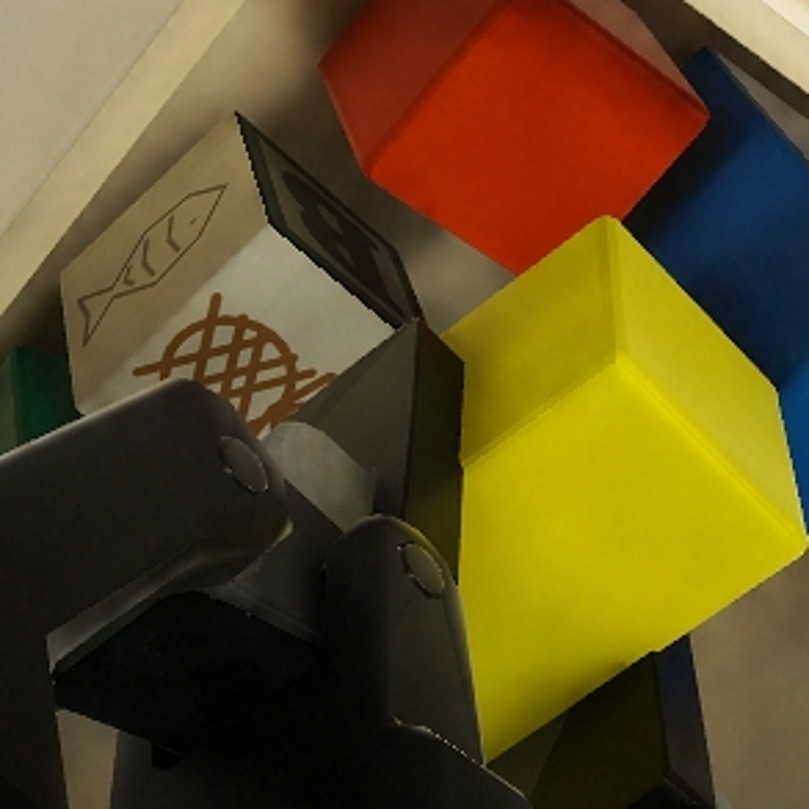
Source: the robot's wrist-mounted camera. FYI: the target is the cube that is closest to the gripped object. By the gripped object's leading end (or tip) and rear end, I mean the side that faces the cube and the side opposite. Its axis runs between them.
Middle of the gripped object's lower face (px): (473, 465)
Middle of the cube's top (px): (267, 393)
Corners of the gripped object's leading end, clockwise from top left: (168, 535), (604, 204), (782, 394), (356, 697)
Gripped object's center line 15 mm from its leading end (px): (472, 551)
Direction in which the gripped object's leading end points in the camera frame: [-0.06, -0.45, 0.89]
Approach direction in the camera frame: [-0.30, -0.46, 0.84]
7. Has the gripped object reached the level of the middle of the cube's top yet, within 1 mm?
No
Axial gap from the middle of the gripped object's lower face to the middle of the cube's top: 23.8 mm
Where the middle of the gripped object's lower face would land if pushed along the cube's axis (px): (422, 347)
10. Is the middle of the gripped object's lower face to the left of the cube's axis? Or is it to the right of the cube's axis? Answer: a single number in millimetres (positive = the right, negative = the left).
18.1
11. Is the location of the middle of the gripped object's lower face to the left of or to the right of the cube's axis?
Right
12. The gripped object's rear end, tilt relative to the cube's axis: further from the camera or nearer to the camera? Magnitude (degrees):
5 degrees nearer
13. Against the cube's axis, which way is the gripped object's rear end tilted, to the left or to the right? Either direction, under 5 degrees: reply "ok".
Left
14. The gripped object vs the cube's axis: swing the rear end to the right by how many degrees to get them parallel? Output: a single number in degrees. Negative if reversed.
13
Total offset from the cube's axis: 18.1 mm
